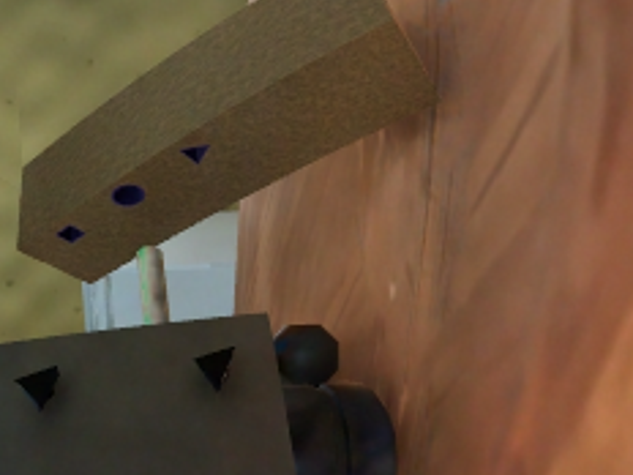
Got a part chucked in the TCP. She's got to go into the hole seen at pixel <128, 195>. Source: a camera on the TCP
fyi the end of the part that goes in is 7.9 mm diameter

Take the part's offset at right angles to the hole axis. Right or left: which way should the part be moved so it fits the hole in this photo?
left
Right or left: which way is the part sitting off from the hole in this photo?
right
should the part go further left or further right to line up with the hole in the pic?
further left
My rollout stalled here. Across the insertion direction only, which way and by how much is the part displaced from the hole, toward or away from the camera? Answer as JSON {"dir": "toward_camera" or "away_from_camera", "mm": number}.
{"dir": "away_from_camera", "mm": 9.6}
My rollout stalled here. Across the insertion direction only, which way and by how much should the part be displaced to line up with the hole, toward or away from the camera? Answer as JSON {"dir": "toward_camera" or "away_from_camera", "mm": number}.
{"dir": "toward_camera", "mm": 9.6}
